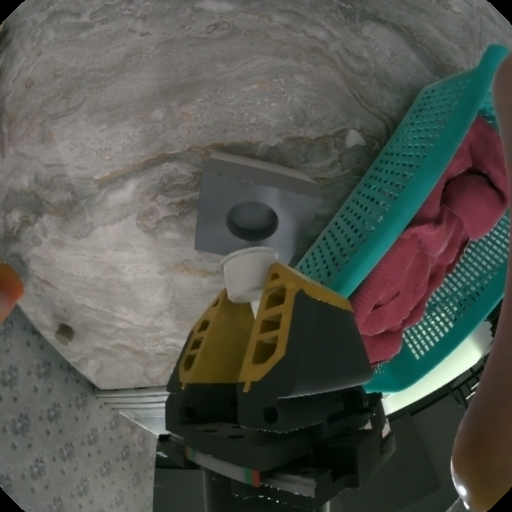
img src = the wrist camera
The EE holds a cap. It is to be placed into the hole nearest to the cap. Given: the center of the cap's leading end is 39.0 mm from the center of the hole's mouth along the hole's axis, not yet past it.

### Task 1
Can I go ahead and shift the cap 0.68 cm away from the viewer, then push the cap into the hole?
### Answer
No. Swing the cap's tail end 15° to the left and 19° toward the viewer, pivoting on its leading end. Then make that move, and push it straight in.
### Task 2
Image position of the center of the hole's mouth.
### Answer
[252, 222]
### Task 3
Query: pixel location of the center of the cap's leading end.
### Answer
[249, 259]
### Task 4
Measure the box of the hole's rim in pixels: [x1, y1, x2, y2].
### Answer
[225, 201, 278, 241]
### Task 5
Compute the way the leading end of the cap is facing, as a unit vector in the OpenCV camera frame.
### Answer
[-0.20, -0.91, 0.36]
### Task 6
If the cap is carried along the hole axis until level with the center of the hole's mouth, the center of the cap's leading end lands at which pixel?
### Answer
[252, 215]
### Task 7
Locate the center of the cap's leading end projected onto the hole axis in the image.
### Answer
[248, 267]
